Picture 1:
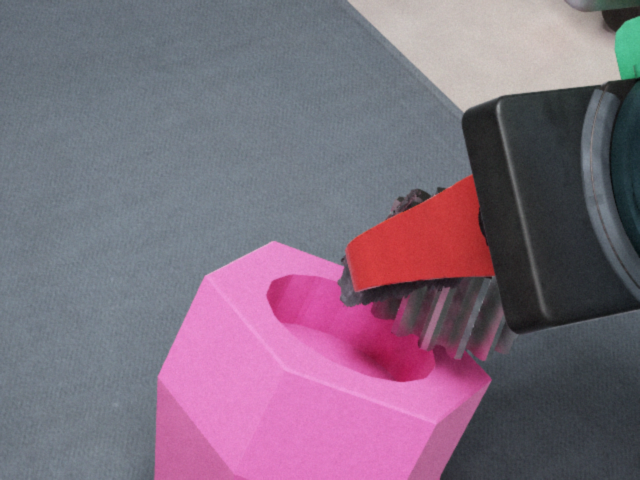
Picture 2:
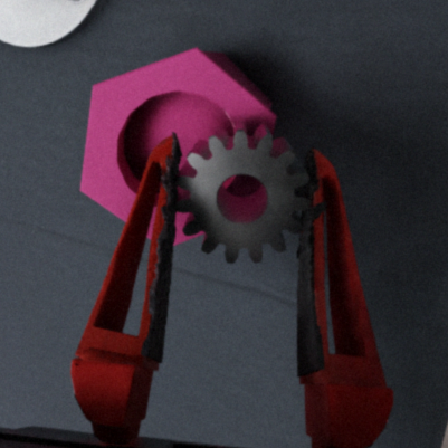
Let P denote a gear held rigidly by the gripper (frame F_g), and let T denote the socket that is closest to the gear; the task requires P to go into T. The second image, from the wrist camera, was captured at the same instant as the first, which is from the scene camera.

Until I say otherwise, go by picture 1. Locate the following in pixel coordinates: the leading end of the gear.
(441, 313)

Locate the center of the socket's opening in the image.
(351, 326)

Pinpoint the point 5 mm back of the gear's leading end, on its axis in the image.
(447, 297)

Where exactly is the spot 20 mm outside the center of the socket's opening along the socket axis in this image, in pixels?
(384, 261)

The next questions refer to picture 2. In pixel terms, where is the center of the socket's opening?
(180, 152)

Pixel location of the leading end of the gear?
(242, 177)

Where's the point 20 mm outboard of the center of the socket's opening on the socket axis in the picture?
(179, 166)

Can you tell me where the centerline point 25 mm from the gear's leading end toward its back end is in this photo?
(242, 198)

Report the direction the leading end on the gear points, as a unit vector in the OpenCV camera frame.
[0.03, -0.14, 0.99]

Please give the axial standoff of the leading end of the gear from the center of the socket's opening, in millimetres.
8.2 mm

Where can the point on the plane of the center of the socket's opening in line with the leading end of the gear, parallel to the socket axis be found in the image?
(238, 170)

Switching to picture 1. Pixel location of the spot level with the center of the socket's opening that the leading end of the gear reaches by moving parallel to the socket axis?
(427, 339)

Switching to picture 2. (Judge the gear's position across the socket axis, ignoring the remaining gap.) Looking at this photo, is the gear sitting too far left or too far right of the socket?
It's sitting too far right.

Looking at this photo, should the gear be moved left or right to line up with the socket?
It should be moved left.

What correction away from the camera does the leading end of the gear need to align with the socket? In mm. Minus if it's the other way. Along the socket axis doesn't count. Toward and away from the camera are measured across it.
-13.3

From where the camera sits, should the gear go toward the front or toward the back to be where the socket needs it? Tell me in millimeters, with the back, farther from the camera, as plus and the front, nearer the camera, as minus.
-13.3 mm

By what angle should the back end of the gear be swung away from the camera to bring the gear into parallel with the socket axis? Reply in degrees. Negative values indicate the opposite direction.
4.0

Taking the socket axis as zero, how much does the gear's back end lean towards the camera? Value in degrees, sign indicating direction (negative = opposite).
4.0

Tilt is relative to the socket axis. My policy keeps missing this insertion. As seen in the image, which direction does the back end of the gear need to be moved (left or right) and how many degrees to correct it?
Right, 8.1 degrees

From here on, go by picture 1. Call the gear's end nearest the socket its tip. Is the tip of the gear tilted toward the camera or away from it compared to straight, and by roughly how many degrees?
Away from the camera, 6.4°

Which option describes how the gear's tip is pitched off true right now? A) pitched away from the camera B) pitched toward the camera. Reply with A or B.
A
